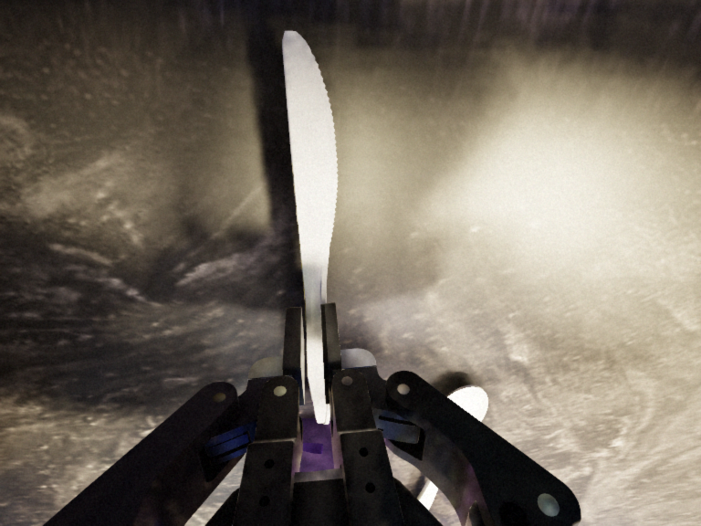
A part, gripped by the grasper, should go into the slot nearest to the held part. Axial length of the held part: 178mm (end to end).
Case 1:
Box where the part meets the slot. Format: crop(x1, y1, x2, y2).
crop(240, 360, 360, 480)
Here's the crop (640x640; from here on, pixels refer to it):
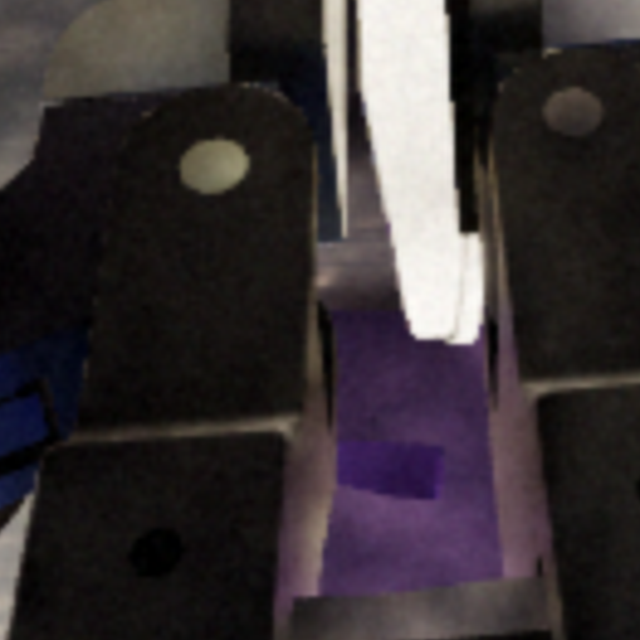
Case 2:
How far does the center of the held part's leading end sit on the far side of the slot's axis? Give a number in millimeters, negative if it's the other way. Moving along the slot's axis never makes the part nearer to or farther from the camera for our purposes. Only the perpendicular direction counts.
2.3
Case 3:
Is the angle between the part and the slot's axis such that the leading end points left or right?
Right
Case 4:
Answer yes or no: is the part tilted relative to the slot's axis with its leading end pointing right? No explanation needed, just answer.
Yes
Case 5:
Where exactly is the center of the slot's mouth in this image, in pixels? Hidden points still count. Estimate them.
(380, 470)
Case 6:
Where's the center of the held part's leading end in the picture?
(444, 331)
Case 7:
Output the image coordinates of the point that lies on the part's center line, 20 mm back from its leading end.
(437, 191)
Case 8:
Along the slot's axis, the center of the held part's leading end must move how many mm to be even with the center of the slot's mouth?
19.3 mm
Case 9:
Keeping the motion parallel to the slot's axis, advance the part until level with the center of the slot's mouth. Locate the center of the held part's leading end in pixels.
(423, 457)
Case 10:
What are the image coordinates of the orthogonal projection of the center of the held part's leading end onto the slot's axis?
(399, 344)
